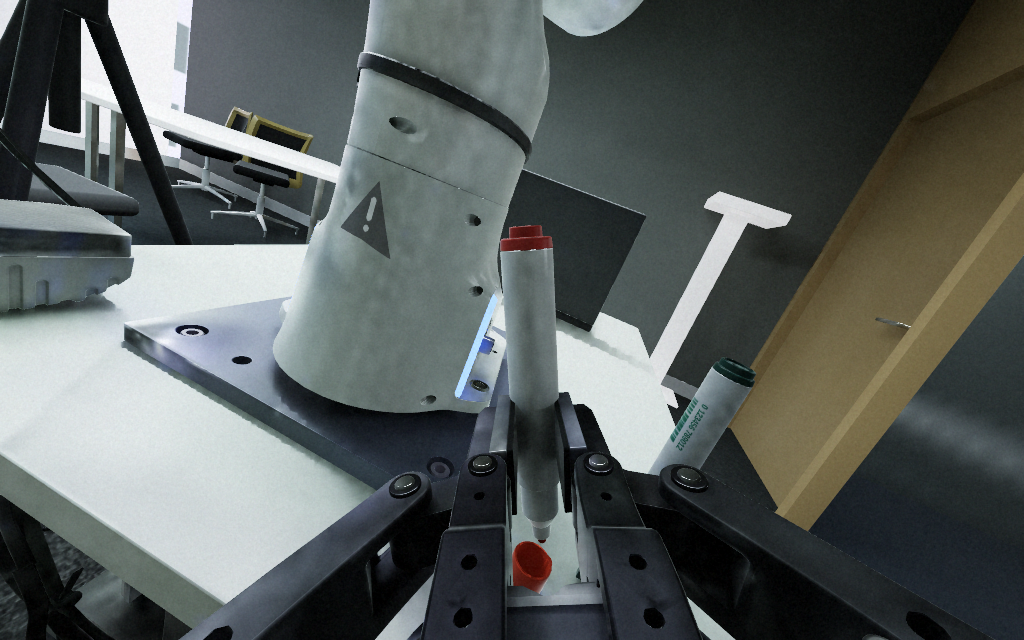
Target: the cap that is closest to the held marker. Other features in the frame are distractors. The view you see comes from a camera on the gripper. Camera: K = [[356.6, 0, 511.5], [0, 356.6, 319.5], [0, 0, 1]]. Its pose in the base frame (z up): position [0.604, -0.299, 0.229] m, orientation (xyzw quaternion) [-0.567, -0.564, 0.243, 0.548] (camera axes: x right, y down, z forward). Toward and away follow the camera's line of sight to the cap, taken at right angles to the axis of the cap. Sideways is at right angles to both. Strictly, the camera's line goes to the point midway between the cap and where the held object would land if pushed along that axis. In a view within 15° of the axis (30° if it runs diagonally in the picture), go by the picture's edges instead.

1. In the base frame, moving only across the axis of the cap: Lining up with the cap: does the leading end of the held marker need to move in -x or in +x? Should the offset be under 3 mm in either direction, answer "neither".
neither

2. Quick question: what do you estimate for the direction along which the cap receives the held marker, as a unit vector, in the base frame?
[0.00, 0.00, -1.00]

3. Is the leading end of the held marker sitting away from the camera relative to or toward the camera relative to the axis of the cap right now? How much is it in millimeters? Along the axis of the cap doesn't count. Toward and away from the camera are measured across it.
0.0 mm

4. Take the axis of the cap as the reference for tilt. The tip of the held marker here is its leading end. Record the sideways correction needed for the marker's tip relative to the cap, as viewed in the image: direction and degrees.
Left, 23.2°

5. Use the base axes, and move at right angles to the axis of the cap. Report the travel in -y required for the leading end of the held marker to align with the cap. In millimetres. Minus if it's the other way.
0.0

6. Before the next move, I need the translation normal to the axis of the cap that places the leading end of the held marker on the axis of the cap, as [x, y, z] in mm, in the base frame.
[0.1, 0.0, 0.0]
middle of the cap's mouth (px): (533, 559)
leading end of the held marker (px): (542, 541)
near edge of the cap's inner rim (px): (526, 573)
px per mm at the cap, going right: 2.6
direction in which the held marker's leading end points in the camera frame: [0.06, 0.97, 0.22]
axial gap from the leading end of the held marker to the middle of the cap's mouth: 10.2 mm
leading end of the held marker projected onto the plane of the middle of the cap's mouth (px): (533, 559)
